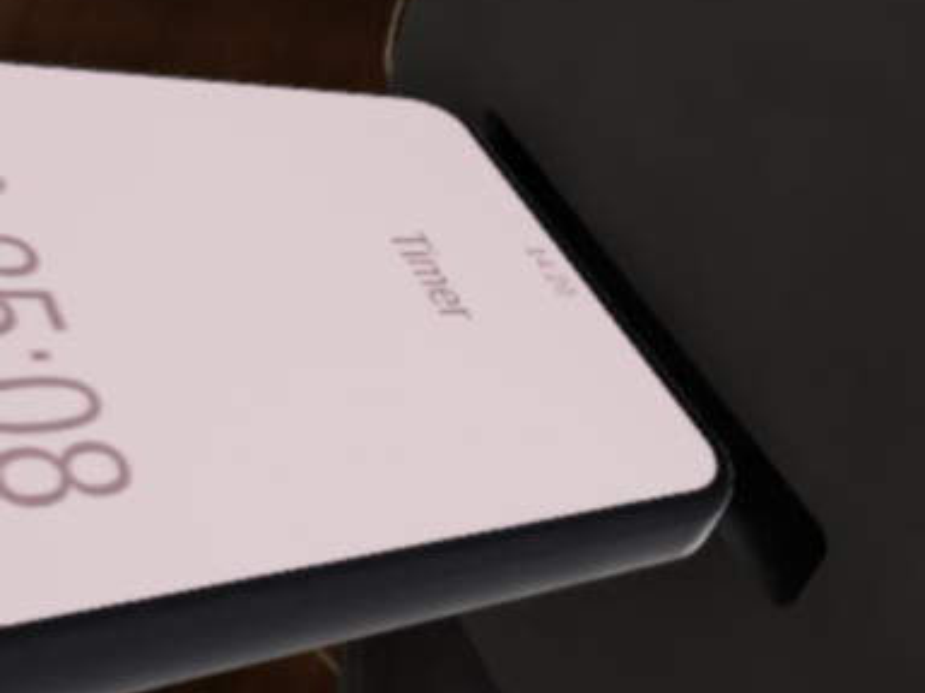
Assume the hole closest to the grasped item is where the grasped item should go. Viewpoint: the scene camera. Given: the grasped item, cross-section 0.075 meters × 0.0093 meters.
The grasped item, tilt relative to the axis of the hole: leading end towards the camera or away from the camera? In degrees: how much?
Away, 1.8°

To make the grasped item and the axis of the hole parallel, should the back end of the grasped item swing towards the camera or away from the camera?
Away

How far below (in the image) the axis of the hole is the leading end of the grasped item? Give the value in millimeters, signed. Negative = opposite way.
-4.5

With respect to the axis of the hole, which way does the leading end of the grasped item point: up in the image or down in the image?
Down

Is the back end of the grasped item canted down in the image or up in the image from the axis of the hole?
Up

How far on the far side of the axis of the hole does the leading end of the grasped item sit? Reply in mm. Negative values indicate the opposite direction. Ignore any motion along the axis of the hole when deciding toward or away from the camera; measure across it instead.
5.3

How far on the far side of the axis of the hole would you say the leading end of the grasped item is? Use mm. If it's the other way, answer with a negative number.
5.3
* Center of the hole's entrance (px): (620, 333)
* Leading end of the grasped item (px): (580, 300)
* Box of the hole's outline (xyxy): [461, 100, 834, 618]
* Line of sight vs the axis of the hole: 53.7°
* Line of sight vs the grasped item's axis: 53.6°
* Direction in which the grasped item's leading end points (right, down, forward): [0.70, -0.09, 0.71]
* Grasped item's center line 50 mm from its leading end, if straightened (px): (140, 342)
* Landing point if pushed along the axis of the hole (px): (590, 299)
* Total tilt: 2.9°
